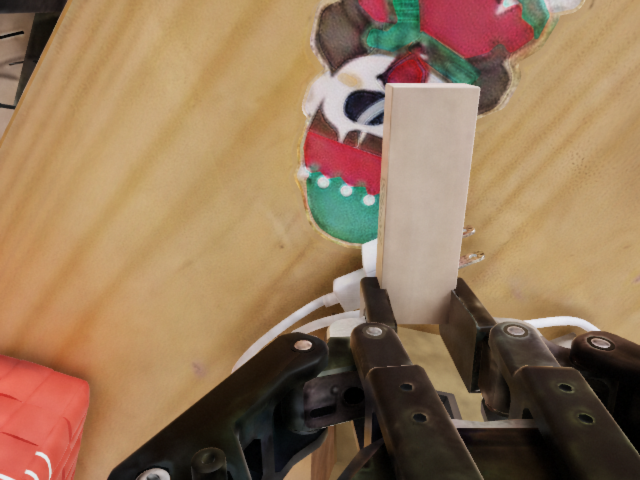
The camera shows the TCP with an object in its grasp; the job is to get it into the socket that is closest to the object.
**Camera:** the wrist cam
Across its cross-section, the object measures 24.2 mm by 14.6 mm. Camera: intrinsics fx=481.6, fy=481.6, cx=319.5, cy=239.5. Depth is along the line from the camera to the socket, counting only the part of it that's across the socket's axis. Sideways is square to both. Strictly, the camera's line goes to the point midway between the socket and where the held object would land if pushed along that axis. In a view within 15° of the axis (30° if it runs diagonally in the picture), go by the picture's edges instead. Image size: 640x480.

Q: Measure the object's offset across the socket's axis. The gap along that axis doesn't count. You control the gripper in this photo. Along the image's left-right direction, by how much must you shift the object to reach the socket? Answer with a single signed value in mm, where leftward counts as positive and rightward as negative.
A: -14.4 mm
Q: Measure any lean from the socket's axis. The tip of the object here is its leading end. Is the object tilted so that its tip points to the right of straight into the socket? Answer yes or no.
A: yes
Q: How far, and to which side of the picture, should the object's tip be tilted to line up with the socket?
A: 14° to the left
